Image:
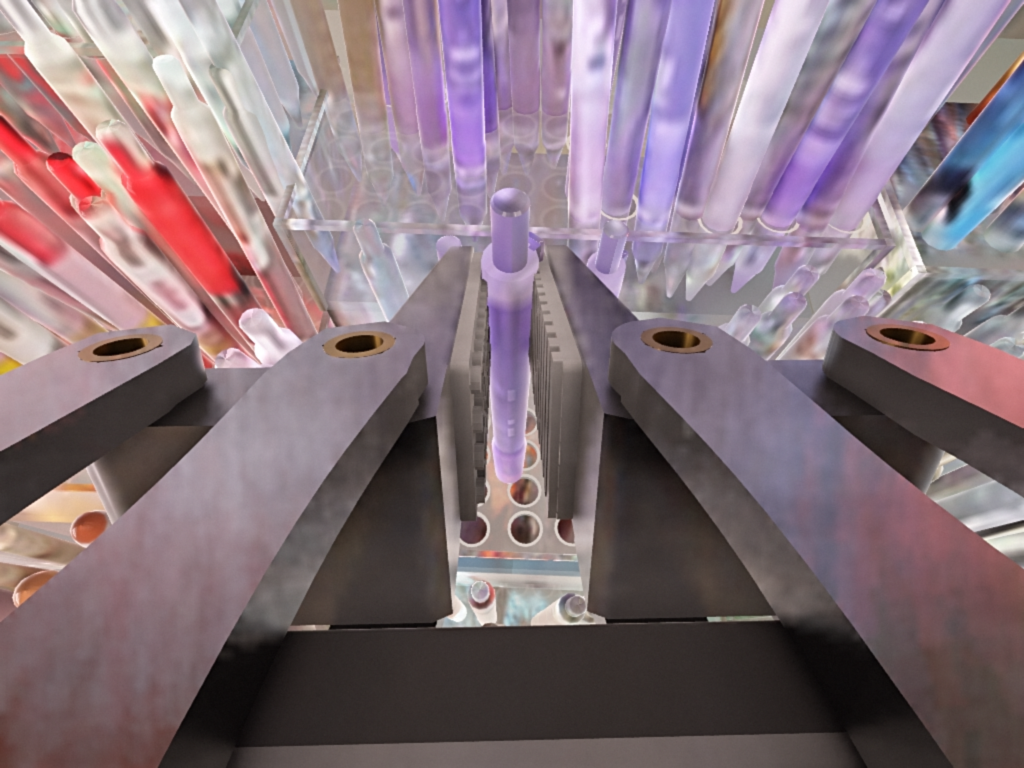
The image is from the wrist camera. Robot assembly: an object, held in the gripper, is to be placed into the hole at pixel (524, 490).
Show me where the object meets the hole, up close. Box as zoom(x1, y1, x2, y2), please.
zoom(460, 420, 570, 530)
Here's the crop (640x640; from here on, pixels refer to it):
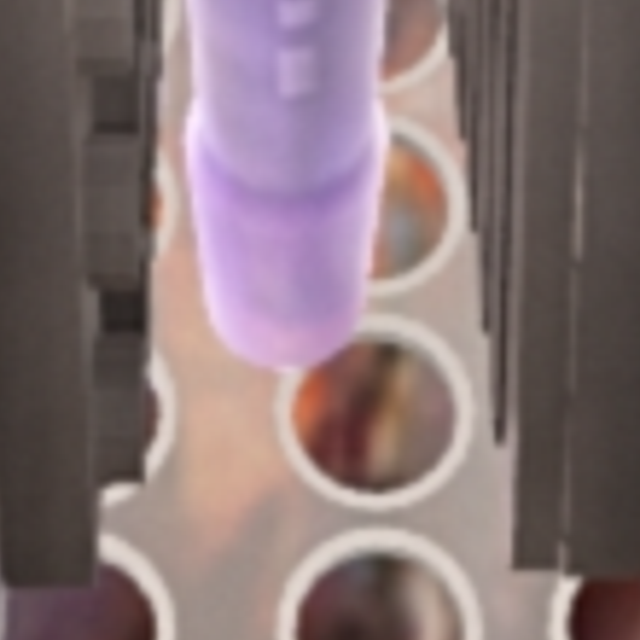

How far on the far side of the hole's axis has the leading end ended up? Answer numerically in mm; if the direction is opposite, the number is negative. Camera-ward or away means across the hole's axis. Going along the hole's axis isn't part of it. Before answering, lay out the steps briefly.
Leading end at [285, 362], hole at [374, 409]
Gap along the axis ≈ 1.7 mm
Pushed straight in, it lands at [285, 369]
Its miss has a component of 33.9 px farther from the camera
Scale that way ≈ 14.18 px/mm
Offset = 33.9 / 14.18 = 2.4 mm
So: 2.4
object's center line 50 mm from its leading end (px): [286, 98]
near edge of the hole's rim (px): [369, 493]
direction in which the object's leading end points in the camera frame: [-0.01, 0.46, 0.89]
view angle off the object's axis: 16°
